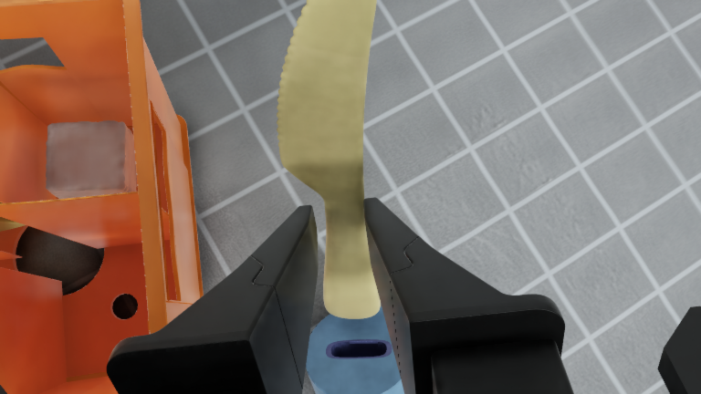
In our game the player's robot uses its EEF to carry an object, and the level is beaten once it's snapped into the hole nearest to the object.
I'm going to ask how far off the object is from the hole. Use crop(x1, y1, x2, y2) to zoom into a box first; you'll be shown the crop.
crop(280, 154, 520, 394)
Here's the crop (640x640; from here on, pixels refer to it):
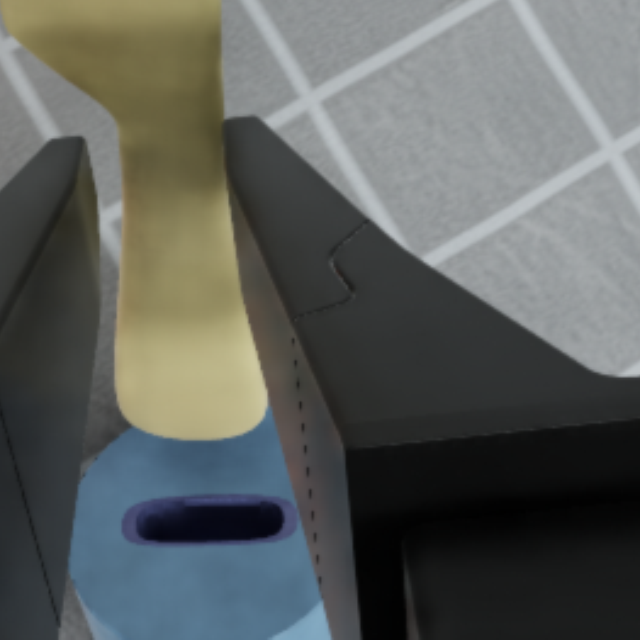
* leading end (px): x=195, y=431
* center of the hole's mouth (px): x=209, y=519
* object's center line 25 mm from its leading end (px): x=188, y=366
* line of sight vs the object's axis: 21°
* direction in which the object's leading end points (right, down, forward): [0.04, 0.53, 0.85]
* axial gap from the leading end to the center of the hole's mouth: 13.8 mm
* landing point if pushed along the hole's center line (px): x=208, y=480
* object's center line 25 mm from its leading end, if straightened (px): x=170, y=331
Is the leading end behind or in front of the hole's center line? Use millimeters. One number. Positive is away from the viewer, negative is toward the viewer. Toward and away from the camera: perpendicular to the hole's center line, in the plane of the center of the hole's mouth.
7.0
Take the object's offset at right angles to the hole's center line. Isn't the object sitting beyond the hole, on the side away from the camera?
Yes
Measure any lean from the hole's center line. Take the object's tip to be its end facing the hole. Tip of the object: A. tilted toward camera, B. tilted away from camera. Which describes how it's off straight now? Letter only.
B
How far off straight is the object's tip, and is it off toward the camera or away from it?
15°, away from the camera
